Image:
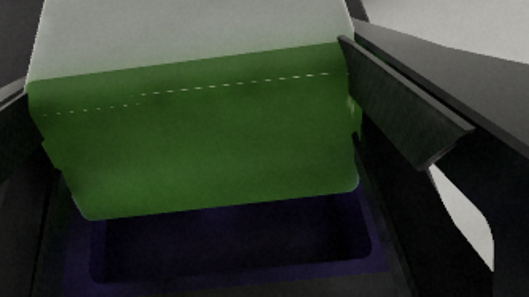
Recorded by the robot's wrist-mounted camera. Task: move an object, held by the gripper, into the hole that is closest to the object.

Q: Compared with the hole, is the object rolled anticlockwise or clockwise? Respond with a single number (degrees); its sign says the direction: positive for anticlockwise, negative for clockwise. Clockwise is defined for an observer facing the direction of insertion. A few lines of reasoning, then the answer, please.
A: Across its leading end, its midline runs from [90, 162] to [343, 132]
Matched to the hole, that would run from [90, 167] to [342, 128]
So it's rolled about 2° clockwise
Final answer: -2

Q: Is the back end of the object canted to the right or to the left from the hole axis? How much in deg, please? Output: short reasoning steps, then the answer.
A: Leading end at [215, 148]
30 mm back along its center line: [192, 51]
If it were straight, that would be at [214, 52]
The difference has a component of 21.3 px to the left
At about 5.91 px/mm, that's 21.3 / 5.91 = 3.6 mm
Its back end leans asin(3.6 / 30) = 7° that way, so its leading end points to the right
Final answer: left, 7 degrees

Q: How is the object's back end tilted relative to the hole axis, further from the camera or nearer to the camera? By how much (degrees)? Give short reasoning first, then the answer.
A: Leading end at [215, 148]
30 mm back along its center line: [192, 51]
If it were straight, that would be at [214, 52]
The difference has a component of 2.4 px further from the camera
At about 4.63 px/mm, that's 2.4 / 4.63 = 0.5 mm
Its back end leans asin(0.5 / 30) = 1° that way, so its leading end points nearer to the camera
Final answer: further, 1 degree

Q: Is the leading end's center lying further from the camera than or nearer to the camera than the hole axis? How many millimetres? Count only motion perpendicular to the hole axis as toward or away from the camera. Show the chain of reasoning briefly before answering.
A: Leading end at [215, 148], hole at [224, 198]
Gap along the axis ≈ 7.6 mm
Pushed straight in, it lands at [215, 167]
Its miss has a component of 31.2 px further from the camera
Scale that way ≈ 4.61 px/mm
Offset = 31.2 / 4.61 = 6.8 mm
Final answer: further, 6.8 mm

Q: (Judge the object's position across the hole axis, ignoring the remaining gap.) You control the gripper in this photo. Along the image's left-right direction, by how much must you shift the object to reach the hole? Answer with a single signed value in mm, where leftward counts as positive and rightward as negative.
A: -1.8 mm

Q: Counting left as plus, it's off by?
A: 1.8 mm

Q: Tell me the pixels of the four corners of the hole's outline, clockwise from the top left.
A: [95, 148], [337, 127], [375, 257], [88, 285]

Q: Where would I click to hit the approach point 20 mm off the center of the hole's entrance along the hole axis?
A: [225, 145]

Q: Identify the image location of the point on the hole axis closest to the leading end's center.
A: [224, 179]
